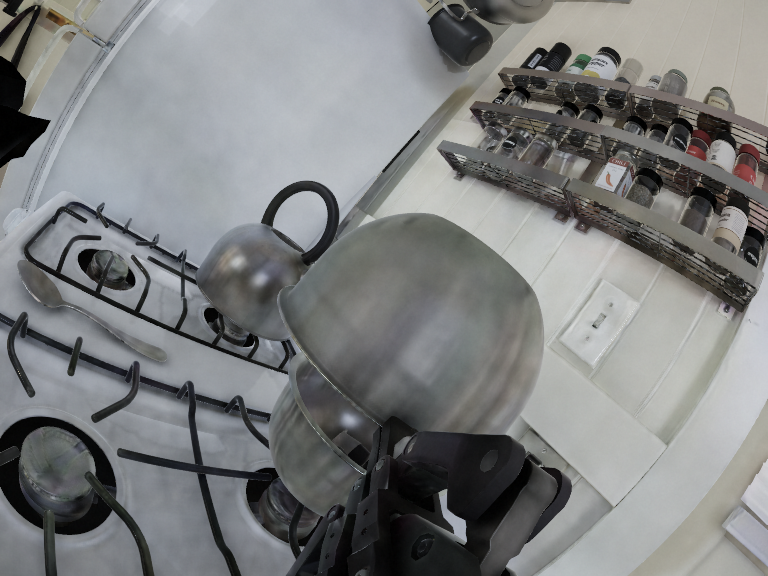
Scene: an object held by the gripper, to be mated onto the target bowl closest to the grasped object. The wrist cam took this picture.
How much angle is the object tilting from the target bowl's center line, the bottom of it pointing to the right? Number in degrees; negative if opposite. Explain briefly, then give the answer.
Bottom at [392, 369]
50 mm back along its center line: [431, 321]
If it were straight, that would be at [431, 322]
The difference has a component of 0.5 px to the left
At about 1.27 px/mm, that's 0.5 / 1.27 = 0.4 mm
Its back end leans asin(0.4 / 50) = 0° that way
Answer: 0
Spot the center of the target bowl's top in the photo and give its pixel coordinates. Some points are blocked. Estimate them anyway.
[377, 417]
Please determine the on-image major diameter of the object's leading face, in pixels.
273 px
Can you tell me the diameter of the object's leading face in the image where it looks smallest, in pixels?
78 px
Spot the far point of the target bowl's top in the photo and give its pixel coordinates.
[395, 393]
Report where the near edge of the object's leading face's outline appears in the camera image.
[351, 406]
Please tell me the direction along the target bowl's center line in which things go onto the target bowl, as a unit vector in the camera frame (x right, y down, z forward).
[-0.62, 0.78, 0.08]
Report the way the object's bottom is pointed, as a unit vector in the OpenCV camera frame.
[-0.61, 0.79, 0.08]
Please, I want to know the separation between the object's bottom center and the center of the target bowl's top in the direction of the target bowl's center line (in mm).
44.6 mm
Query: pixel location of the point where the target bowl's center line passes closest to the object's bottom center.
[410, 380]
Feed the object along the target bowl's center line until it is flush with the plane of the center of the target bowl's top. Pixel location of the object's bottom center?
[358, 408]
